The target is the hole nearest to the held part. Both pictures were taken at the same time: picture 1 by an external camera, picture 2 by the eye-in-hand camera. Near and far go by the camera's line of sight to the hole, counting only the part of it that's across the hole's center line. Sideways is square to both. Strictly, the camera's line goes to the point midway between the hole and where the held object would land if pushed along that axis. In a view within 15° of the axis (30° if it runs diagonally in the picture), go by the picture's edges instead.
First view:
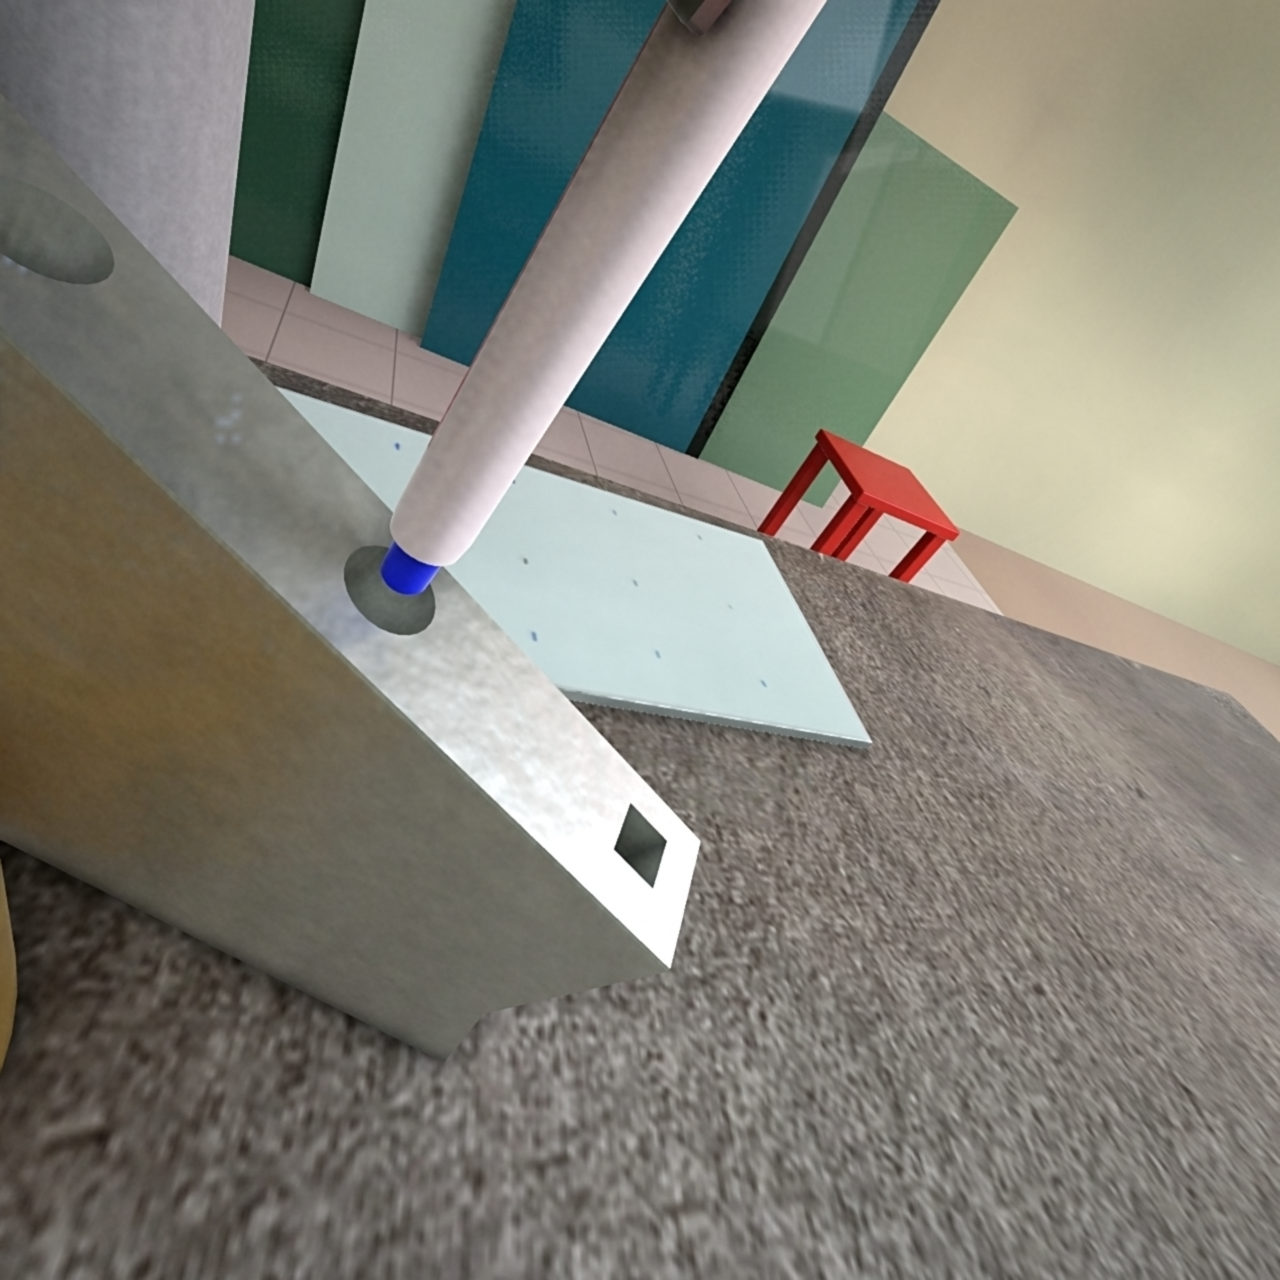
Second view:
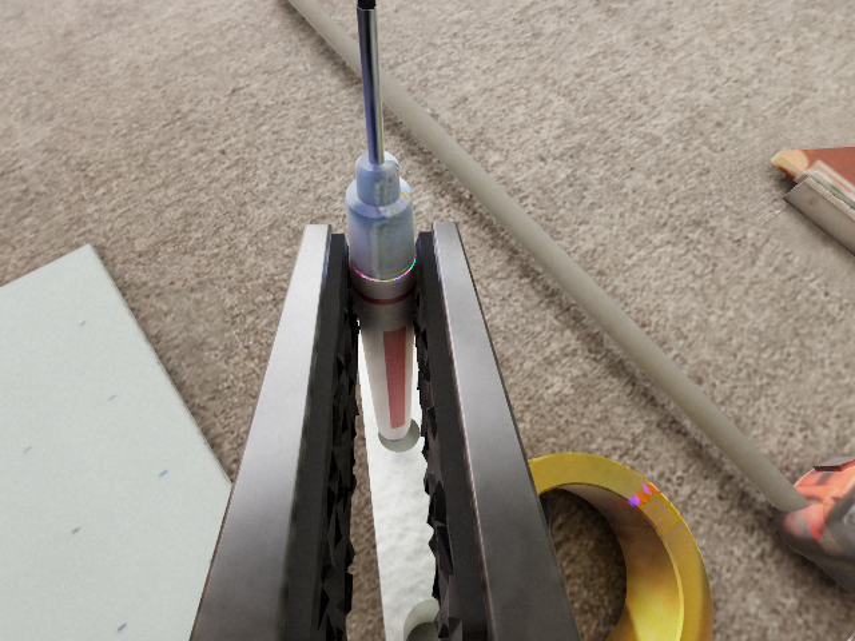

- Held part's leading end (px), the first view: (401, 579)
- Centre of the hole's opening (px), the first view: (392, 589)
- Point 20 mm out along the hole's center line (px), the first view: (481, 515)
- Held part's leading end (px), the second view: (394, 432)
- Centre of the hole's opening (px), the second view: (399, 433)
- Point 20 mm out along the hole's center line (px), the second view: (398, 398)
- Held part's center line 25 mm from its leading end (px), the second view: (392, 406)
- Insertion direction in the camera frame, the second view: [-0.03, 0.71, 0.70]
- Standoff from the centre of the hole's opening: 1.1 mm
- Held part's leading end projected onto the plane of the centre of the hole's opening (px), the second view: (394, 434)
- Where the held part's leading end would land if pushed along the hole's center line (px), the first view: (397, 583)

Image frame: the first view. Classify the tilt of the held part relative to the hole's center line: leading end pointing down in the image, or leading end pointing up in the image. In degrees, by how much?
14° down

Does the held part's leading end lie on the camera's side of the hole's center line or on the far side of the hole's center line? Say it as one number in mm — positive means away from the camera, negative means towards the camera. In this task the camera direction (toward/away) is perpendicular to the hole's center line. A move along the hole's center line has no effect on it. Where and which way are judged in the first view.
+1.6

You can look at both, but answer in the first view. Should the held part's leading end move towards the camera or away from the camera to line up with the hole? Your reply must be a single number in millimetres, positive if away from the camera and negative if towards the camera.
-1.6

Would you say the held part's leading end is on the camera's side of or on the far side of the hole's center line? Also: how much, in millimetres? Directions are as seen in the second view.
0.3 mm to the camera's side

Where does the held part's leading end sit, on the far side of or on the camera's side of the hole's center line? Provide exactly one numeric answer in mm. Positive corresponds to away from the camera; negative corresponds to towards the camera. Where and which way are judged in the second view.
-0.3
